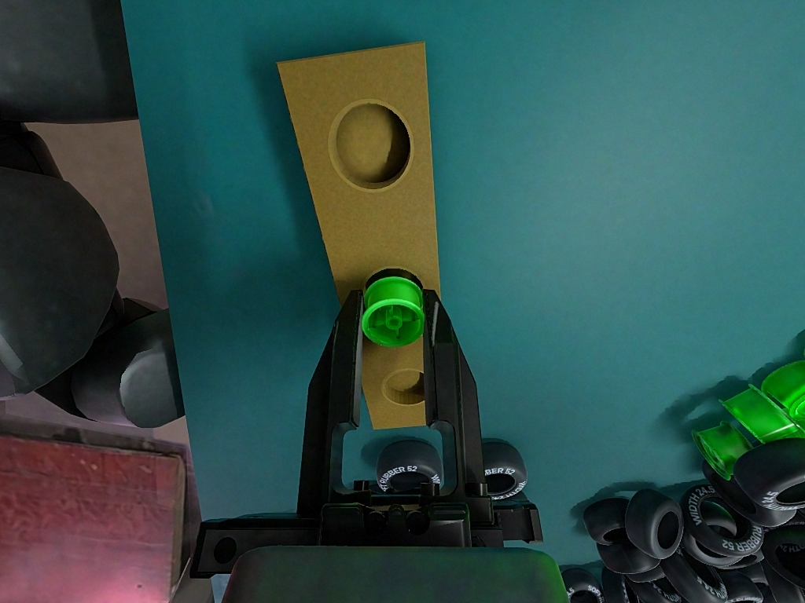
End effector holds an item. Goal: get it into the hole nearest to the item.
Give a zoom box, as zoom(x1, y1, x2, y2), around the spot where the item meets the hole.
zoom(330, 250, 440, 360)
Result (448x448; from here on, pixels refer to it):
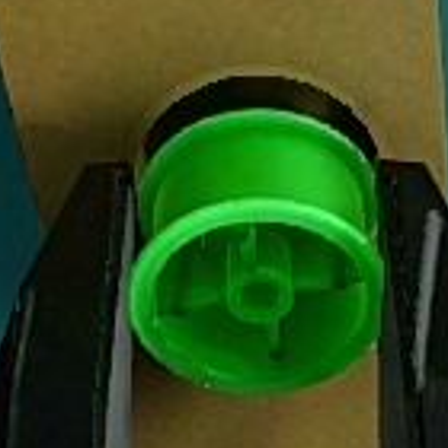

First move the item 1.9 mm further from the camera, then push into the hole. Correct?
Not yet. That move goes the wrong way. Swing the item's rear end 5 deg nearer to the camera, pivoting on its leading end. Move the item 1.9 mm nearer to the camera. Then slide it straight in.

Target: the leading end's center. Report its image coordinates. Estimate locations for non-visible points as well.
x=259, y=206

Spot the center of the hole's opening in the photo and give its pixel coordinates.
x=259, y=185

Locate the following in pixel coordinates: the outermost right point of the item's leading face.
x=380, y=207

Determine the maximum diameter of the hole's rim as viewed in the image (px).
249 px

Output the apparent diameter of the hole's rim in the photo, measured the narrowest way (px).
208 px

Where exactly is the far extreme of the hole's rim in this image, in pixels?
x=257, y=284

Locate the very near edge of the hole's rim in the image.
x=261, y=74

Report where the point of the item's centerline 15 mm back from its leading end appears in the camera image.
x=259, y=298

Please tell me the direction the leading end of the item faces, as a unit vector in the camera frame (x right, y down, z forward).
[-0.02, -0.62, 0.78]

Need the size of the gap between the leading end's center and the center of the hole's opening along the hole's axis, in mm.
1.4 mm

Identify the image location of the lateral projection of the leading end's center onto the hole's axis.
x=259, y=191

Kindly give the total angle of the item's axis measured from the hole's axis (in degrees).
6 deg
